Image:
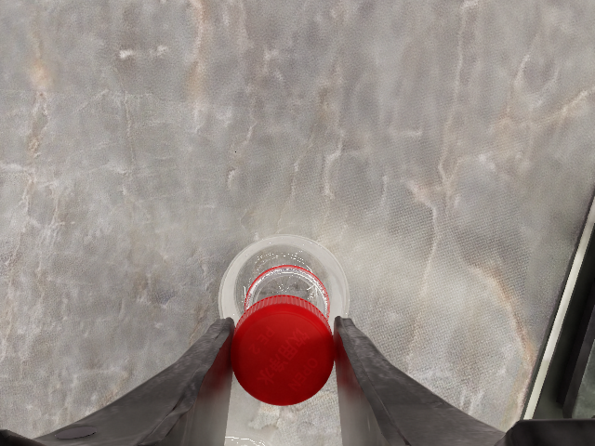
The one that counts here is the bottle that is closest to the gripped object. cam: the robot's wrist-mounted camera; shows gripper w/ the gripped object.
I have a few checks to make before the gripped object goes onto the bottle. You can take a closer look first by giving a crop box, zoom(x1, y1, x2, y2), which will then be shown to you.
zoom(180, 220, 400, 440)
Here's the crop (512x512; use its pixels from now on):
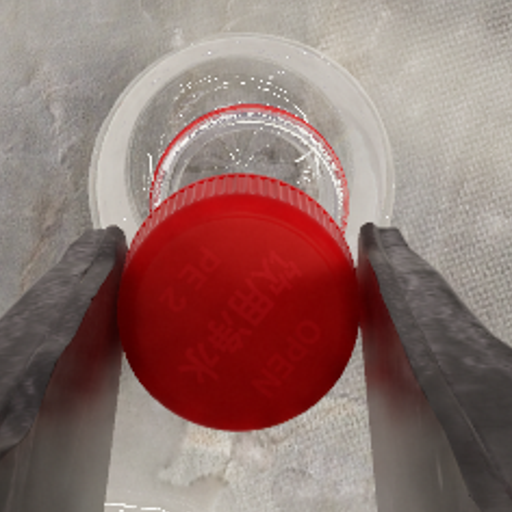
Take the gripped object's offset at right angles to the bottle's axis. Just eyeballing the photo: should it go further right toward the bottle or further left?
It should go further right.
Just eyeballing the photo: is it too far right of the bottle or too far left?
It's too far left.
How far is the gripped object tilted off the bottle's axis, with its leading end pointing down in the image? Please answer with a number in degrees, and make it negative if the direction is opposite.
-9
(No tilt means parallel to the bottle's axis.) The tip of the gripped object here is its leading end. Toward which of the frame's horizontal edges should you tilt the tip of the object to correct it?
Toward the bottom edge
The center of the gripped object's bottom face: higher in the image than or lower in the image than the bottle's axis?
Lower
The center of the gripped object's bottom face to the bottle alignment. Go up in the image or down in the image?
Up
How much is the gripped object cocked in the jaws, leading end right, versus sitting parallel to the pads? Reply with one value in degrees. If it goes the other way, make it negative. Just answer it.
-1
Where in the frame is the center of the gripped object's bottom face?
[239, 288]
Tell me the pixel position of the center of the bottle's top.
[250, 209]
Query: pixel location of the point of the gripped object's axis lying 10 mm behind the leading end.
[239, 314]
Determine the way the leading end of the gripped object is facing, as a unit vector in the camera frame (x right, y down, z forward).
[-0.03, -0.06, 1.00]
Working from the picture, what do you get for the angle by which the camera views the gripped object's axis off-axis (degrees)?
17°
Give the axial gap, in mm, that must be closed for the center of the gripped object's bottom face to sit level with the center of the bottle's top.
Can't tell exactly when looking along the axis: probably 0 to 14 mm. A look from the side would settle it.
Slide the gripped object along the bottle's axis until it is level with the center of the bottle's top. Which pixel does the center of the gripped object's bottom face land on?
[238, 276]
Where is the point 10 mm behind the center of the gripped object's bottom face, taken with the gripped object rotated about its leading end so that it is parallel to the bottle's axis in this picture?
[240, 300]
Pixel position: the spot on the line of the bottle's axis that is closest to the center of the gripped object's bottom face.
[252, 215]
